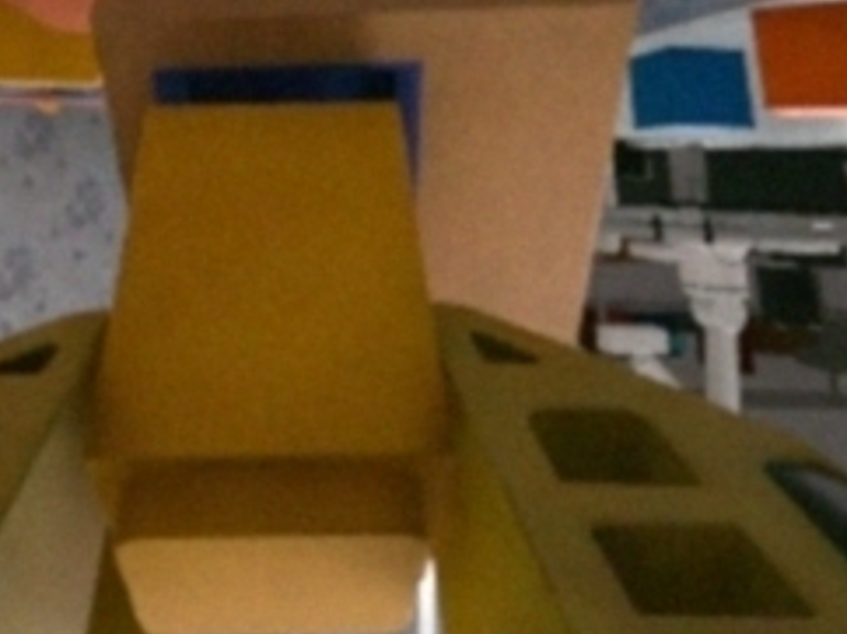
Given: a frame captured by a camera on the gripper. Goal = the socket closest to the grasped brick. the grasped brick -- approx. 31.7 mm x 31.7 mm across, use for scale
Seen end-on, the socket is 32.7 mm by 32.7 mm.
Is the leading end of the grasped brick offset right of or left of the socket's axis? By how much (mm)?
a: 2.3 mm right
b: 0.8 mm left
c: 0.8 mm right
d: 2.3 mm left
d
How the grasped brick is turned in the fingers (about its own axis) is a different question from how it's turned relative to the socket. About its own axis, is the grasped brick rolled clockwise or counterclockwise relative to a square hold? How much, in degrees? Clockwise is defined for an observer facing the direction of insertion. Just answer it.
Counterclockwise, 1 degree
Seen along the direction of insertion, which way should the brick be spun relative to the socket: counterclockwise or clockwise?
It should be spun counterclockwise.
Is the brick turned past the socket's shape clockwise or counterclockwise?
clockwise
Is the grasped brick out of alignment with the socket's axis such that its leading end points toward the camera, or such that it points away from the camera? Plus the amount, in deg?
Toward, 6 degrees
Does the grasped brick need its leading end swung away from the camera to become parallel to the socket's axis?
Yes
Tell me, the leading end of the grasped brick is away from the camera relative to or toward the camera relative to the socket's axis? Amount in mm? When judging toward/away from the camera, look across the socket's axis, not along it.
Toward, 0.1 mm
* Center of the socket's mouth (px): [292, 163]
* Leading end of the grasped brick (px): [275, 183]
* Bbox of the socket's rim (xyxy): [162, 69, 411, 245]
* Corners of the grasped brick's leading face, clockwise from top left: [145, 106], [399, 101], [385, 249], [170, 253]
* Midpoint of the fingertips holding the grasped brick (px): [274, 342]
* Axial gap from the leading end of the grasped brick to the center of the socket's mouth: 3.8 mm
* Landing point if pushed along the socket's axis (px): [276, 162]
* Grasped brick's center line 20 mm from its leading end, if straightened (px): [270, 322]
